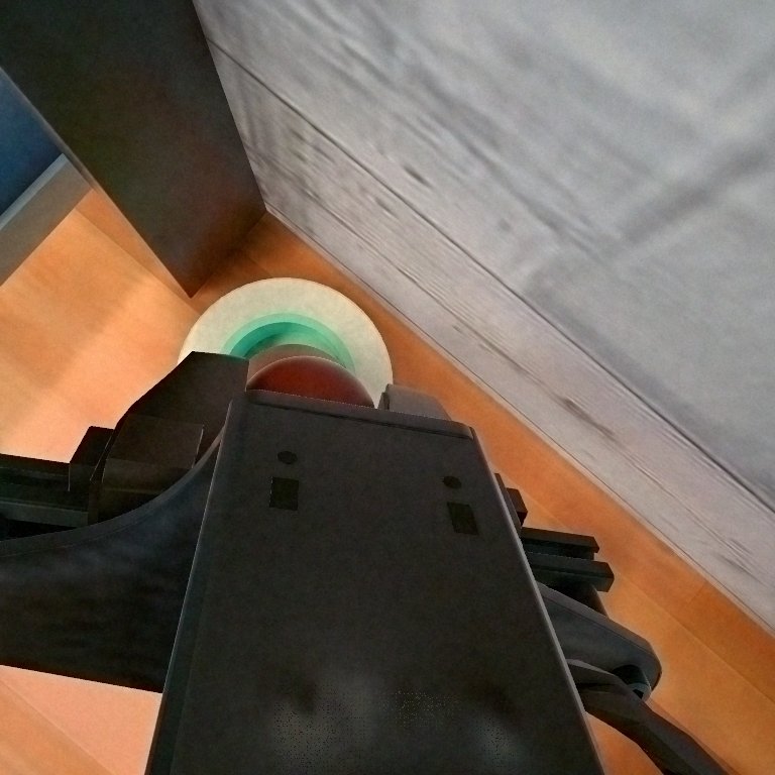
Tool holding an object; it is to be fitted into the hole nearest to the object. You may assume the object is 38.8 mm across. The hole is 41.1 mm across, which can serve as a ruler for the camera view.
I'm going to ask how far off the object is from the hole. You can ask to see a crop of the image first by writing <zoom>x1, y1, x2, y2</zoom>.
<zoom>160, 230, 450, 520</zoom>
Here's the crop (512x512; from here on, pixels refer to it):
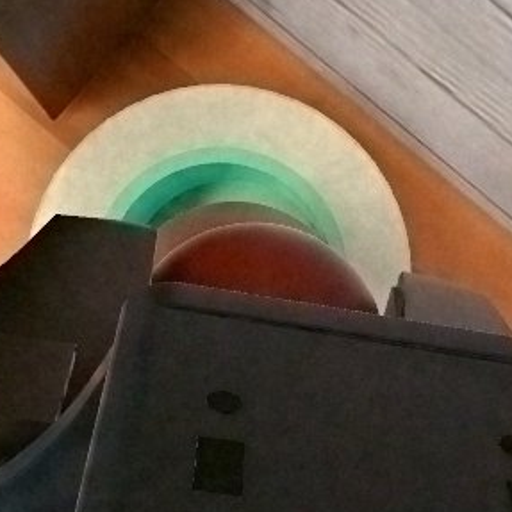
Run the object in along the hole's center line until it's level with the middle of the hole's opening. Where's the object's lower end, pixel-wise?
(245, 322)
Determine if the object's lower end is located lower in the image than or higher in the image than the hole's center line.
lower
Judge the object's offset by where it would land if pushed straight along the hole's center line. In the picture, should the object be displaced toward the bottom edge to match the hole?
No
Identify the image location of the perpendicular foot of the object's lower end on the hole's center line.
(206, 264)
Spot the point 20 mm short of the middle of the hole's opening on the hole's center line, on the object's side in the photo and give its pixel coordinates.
(208, 265)
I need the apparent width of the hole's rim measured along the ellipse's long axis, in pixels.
225 px
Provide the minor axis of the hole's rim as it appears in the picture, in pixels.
221 px
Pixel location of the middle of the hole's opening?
(219, 273)
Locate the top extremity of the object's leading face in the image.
(236, 201)
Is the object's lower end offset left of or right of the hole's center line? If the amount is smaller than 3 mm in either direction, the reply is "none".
right
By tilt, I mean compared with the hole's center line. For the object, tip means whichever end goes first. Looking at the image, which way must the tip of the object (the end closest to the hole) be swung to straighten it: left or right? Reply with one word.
right
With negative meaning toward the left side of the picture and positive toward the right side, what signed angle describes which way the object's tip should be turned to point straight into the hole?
+7°
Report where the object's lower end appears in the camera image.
(235, 319)
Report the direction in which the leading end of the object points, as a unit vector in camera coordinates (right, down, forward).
[-0.18, -0.04, 0.98]
